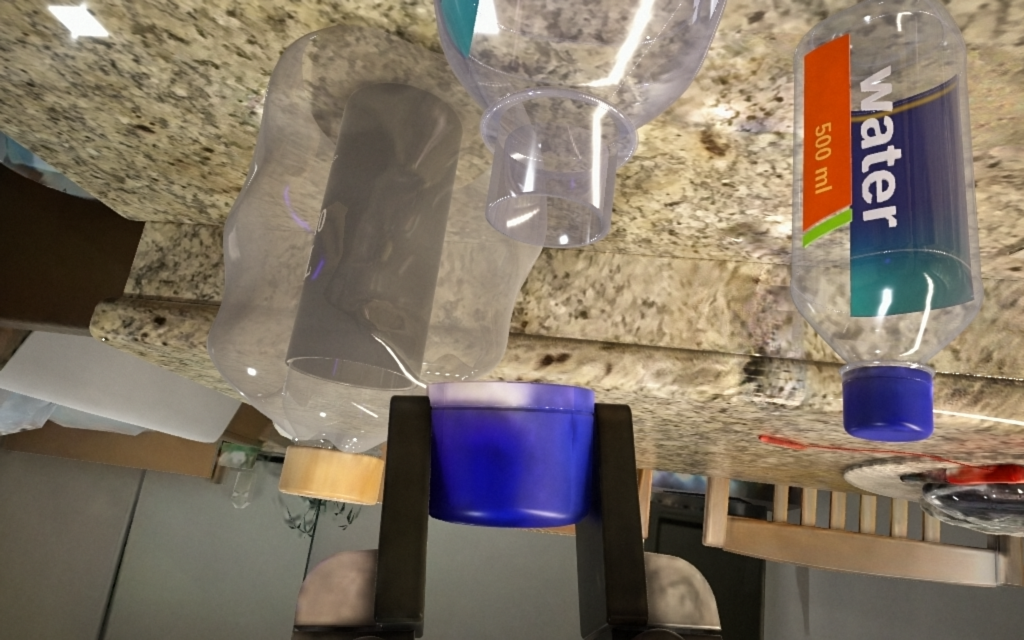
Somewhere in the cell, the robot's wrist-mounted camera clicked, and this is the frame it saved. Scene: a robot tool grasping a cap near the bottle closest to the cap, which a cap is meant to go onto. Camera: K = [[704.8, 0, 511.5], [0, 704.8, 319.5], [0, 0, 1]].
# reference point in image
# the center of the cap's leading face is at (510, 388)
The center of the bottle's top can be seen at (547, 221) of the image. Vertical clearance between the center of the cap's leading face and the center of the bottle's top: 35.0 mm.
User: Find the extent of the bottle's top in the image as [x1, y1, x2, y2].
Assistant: [485, 190, 611, 248]
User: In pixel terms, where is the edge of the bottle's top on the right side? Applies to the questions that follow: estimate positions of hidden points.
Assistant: (610, 229)
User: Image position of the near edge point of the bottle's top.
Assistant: (552, 191)
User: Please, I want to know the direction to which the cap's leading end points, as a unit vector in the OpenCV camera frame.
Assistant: [0.03, -0.98, 0.18]
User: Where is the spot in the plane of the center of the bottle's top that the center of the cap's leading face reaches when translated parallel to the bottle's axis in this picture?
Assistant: (533, 216)
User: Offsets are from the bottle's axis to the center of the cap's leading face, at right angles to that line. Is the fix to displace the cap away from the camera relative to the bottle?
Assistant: Yes
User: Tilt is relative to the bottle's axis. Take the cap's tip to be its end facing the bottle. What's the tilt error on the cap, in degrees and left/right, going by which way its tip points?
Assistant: 6° left
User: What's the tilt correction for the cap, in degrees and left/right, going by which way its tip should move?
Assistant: 6° right
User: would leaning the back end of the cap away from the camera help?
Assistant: no
